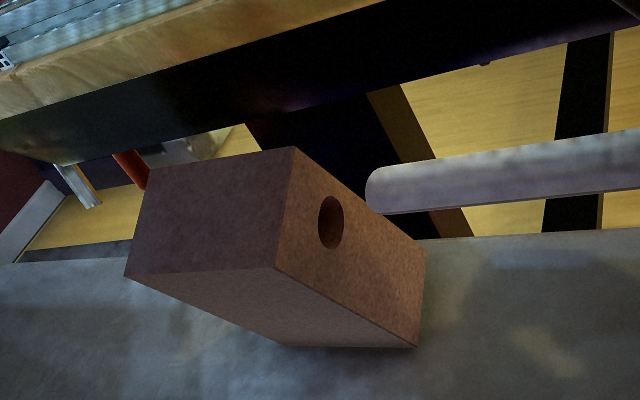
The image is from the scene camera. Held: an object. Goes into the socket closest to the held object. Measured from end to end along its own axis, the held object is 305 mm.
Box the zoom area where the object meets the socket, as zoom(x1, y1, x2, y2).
zoom(220, 110, 510, 400)
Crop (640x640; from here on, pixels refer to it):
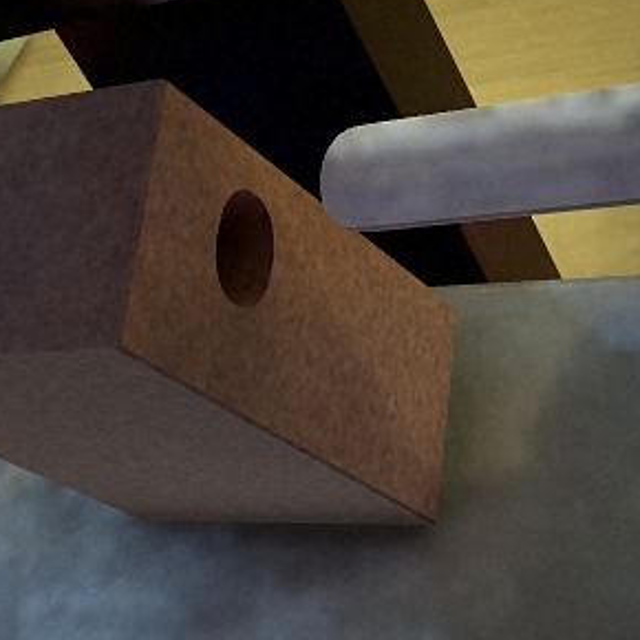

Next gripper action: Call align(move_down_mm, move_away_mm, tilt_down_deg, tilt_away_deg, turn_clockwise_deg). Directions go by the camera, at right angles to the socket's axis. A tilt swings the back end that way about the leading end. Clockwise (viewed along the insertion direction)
align(6.1, -0.8, 0, 6, 0)

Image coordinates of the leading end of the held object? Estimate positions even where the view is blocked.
[332, 182]

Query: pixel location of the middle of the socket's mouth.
[245, 249]

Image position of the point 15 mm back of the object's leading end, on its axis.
[455, 166]

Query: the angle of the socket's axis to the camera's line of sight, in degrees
57.3°

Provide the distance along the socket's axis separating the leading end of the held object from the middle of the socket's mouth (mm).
11.1 mm

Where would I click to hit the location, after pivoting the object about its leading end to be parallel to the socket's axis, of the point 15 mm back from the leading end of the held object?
[462, 167]

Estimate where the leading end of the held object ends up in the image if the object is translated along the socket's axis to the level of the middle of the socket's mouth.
[243, 192]

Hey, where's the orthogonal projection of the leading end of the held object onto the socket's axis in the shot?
[334, 240]

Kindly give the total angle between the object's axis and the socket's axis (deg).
5.9°
